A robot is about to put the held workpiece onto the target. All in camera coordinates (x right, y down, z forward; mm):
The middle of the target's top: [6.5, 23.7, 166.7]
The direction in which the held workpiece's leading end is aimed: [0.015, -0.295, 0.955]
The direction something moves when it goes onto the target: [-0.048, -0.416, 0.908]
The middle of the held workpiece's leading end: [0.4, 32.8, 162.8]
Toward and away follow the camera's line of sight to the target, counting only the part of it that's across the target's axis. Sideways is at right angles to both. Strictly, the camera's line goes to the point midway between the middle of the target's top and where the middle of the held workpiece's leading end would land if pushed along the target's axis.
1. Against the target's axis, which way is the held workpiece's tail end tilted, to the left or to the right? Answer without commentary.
Left
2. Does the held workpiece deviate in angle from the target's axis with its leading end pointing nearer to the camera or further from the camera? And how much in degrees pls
Further, 8 deg
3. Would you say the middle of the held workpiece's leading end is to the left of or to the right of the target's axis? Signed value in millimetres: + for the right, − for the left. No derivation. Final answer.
-7.1
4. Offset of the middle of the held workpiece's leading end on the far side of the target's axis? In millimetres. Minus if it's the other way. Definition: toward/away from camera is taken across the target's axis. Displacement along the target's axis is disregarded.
+6.0
